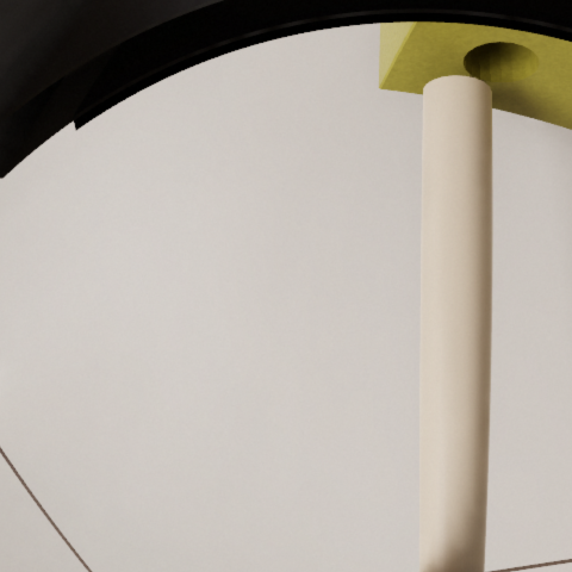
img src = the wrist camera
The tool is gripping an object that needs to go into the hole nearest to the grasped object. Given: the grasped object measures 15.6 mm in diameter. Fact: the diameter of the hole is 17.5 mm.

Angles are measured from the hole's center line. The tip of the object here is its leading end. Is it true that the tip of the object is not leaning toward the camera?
No

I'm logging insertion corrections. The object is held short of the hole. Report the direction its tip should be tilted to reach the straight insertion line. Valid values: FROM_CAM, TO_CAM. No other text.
FROM_CAM

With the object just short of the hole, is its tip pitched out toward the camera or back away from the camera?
Out toward the camera

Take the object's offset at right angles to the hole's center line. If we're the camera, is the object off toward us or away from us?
away from us

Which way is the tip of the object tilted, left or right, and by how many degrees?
Right, 2 degrees

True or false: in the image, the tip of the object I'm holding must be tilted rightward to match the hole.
False

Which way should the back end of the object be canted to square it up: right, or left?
It should be canted right.

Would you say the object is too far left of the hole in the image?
Yes

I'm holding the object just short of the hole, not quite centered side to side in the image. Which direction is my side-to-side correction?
Rightward.

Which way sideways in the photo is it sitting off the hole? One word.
left
